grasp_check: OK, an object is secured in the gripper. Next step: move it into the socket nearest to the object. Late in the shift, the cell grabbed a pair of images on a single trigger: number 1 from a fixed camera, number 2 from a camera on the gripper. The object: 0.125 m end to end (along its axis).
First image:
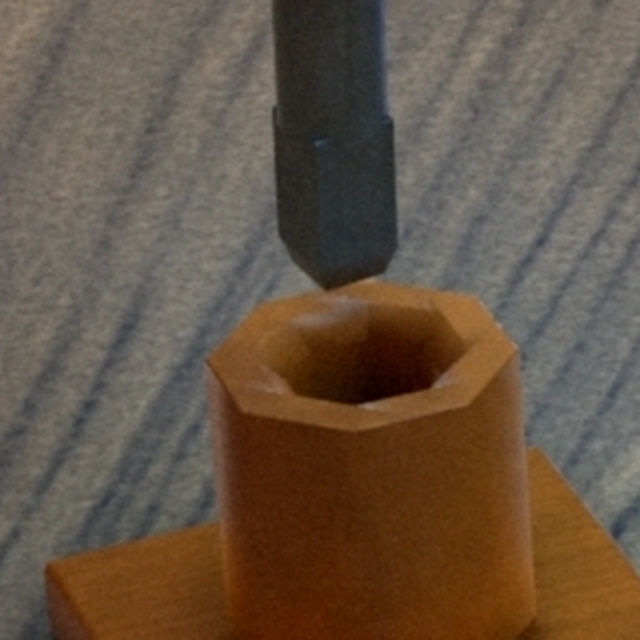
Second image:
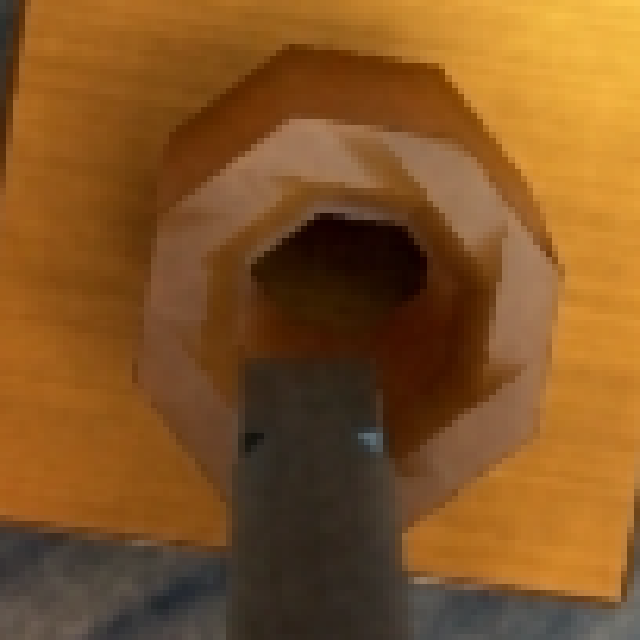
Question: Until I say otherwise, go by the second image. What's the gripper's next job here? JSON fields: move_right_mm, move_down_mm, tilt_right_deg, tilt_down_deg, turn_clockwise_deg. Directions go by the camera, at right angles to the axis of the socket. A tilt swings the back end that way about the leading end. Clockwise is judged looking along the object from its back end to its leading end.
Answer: {"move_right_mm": 2.6, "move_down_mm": -2.2, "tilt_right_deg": 0, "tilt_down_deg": -4, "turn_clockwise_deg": 0}
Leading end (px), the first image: (339, 269)
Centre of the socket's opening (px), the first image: (361, 352)
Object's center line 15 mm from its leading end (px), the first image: (333, 121)
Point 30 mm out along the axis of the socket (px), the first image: (338, 50)
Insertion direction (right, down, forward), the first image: [0.07, 0.86, 0.51]
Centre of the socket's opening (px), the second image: (347, 327)
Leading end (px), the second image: (309, 404)
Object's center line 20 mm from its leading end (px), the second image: (314, 527)
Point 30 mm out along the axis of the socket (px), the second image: (361, 462)
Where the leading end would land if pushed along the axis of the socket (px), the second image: (307, 361)
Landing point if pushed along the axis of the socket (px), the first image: (347, 370)
